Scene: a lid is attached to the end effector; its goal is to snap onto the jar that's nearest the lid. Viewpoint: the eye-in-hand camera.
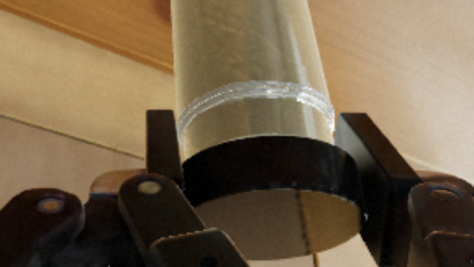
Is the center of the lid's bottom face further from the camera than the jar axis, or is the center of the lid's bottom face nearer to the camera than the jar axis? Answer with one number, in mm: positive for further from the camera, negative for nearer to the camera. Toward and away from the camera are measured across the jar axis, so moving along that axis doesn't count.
-11.1
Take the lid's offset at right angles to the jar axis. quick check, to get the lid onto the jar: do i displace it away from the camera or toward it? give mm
away from the camera, 11.1 mm
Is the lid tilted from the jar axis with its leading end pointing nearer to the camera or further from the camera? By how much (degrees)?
0°
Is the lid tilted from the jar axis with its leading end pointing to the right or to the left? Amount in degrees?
right, 1°
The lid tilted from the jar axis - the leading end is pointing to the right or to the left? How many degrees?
right, 1°
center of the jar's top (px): x=261, y=171
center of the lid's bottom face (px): x=263, y=180
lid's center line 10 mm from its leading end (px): x=268, y=219
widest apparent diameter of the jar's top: 153 px
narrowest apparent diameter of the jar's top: 68 px
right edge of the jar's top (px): x=338, y=162
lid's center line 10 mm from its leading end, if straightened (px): x=269, y=219
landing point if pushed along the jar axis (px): x=259, y=151
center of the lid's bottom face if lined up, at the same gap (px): x=265, y=199
